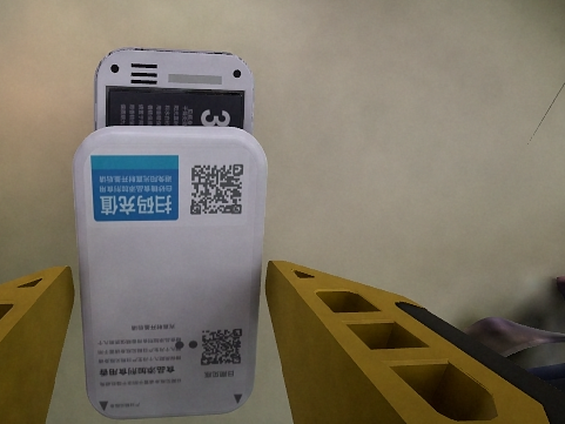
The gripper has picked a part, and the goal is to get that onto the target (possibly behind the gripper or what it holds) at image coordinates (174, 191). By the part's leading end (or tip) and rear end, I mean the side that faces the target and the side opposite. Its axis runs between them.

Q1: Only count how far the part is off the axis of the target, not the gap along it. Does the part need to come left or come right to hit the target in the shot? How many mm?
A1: Right, 2.5 mm

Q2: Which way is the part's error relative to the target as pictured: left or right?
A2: Left

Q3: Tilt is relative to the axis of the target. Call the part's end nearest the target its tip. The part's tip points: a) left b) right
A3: b

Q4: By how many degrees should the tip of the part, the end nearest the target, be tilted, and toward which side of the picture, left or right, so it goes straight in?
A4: 2° to the left

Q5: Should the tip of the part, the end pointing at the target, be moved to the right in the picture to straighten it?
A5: No

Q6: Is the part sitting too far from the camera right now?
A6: Yes

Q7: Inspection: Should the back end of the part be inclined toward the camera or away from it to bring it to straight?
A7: The back end should be inclined 5° toward the camera.

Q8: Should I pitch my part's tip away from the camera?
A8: Yes.
